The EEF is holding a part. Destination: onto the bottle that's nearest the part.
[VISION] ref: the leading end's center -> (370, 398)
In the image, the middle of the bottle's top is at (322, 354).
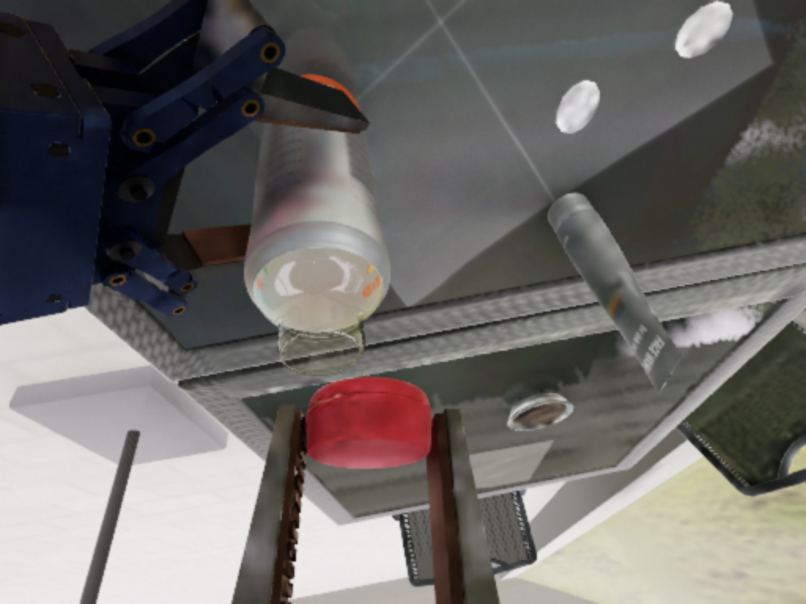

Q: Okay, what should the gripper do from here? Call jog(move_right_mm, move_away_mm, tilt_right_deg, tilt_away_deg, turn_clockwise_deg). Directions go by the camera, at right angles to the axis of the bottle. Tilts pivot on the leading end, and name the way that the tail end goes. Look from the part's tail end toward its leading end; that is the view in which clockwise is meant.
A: jog(-15.0, 3.9, 7, -5, 0)
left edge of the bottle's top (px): (279, 358)
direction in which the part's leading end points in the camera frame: [-0.03, -0.82, 0.57]

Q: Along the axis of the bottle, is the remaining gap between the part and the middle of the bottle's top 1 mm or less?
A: no
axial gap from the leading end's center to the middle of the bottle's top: 21.3 mm
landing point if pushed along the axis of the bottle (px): (364, 344)
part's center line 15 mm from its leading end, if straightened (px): (375, 444)
